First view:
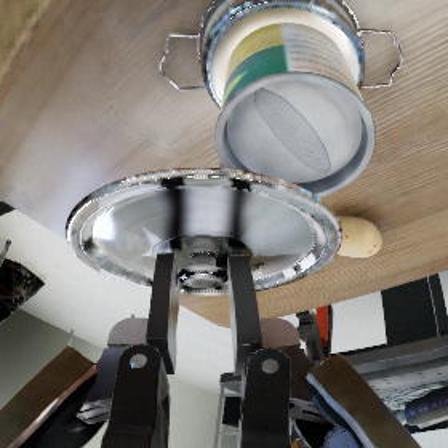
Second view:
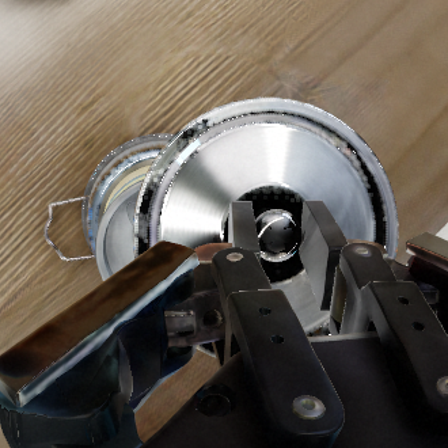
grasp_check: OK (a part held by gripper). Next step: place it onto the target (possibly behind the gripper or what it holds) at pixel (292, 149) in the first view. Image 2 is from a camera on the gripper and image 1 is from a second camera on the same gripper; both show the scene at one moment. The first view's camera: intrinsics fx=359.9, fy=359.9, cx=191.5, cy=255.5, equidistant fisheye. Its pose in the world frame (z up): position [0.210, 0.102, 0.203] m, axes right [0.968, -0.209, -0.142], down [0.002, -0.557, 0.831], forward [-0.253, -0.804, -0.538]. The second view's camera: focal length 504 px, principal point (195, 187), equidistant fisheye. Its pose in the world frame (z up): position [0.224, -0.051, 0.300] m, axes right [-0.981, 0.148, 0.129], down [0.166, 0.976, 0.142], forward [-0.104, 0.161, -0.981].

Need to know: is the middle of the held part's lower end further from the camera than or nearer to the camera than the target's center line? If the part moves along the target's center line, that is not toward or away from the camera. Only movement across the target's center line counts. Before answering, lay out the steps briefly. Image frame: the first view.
The first view: leading end at (204, 245), target at (292, 149)
The second view: leading end at (269, 233), target at (173, 245)
Let g be the gap along the axis, d the offset away from the first view's camera, and s the offset to the right in the first view
s ≈ -31.7 mm
In the first view it looks 32.0 mm out along the axis: 0.64 g + 0.76 d + 0.13 s = 32.0
In the second view it looks 7.1 mm out along the axis: 0.27 g - 0.93 d - 0.27 s = 7.1
Solving: g = 40.6 mm, d = 13.4 mm
=> Further
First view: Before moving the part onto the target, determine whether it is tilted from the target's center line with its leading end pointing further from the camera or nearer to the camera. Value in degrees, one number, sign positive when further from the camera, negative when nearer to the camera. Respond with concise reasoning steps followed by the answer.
Leading end at (204, 245)
10 mm back along its center line: (203, 271)
If it were straight, that would be at (200, 269)
The difference has a component of 2.7 px further from the camera
At about 1.5 px/mm, that's 2.7 / 1.5 = 1.8 mm
Its tail end leans asin(1.8 / 10) = 10° that way, so its leading end points nearer to the camera
=> -10
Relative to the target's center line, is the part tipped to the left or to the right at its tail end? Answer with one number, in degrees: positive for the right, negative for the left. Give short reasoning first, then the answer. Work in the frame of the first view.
Leading end at (204, 245)
10 mm back along its center line: (203, 271)
If it were straight, that would be at (200, 269)
The difference has a component of 2.5 px to the right
At about 2.84 px/mm, that's 2.5 / 2.84 = 0.9 mm
Its tail end leans asin(0.9 / 10) = 5° that way, so its leading end points to the left
=> 5
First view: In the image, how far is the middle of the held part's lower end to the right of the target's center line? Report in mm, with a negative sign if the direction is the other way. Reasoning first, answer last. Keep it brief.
Leading end at (204, 245), target at (292, 149)
Gap along the axis ≈ 40.9 mm
Pushed straight on, it lands at (215, 168)
Its miss has a component of 75.9 px to the left
Scale that way ≈ 2.4 px/mm
Offset = 75.9 / 2.4 = 31.6 mm
=> -31.6
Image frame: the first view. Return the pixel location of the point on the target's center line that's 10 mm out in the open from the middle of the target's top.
(293, 165)
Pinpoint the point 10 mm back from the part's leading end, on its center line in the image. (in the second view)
(275, 235)
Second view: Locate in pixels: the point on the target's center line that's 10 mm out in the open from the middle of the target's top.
(175, 251)
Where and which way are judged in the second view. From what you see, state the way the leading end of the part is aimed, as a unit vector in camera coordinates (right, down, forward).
[-0.03, 0.03, 1.00]
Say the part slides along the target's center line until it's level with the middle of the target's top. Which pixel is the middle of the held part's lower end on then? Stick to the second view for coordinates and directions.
(244, 211)
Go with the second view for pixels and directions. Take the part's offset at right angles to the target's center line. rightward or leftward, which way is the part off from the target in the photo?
rightward
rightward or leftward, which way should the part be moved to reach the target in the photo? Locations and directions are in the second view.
leftward
